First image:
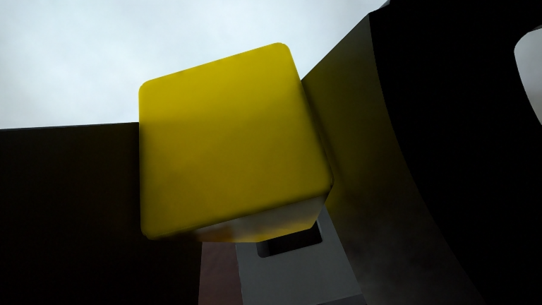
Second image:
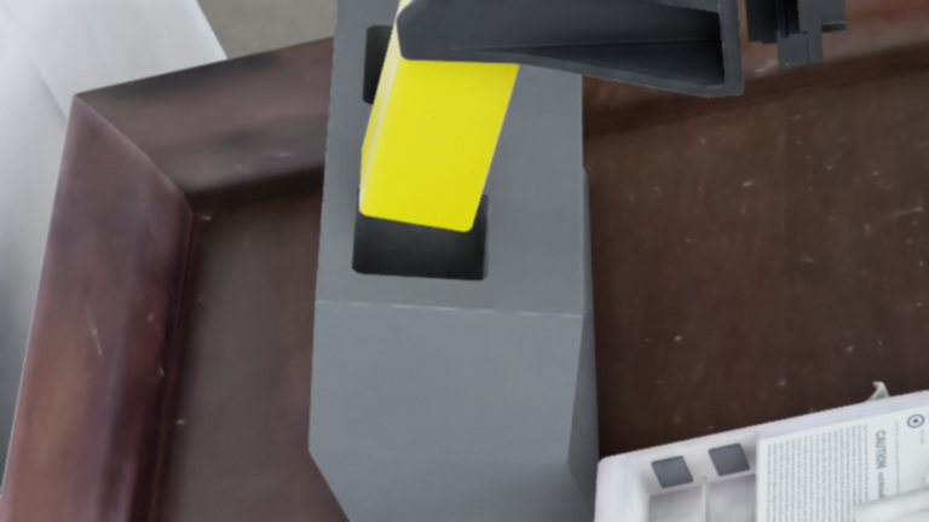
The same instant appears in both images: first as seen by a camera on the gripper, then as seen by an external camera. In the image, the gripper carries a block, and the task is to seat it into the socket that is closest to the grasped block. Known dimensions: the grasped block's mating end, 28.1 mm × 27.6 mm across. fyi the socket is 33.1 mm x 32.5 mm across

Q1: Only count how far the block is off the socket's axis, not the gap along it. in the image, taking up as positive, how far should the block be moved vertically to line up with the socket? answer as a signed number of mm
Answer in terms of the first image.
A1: -2 mm

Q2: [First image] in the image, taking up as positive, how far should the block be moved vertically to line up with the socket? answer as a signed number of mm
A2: -2 mm

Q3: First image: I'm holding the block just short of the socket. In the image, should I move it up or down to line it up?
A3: down

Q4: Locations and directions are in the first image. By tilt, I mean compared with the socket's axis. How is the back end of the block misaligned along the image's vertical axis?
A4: Tilted down

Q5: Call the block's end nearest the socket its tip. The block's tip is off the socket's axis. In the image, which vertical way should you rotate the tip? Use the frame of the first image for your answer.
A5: Down

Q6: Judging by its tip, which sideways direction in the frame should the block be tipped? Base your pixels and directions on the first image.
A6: Right

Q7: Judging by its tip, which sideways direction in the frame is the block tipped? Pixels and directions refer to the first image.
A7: Left

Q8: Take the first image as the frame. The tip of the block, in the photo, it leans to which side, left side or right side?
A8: left

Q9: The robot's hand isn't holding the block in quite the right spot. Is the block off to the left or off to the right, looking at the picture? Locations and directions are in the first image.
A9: It's off to the left.

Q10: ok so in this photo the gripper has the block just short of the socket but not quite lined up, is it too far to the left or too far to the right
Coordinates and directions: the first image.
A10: too far to the left
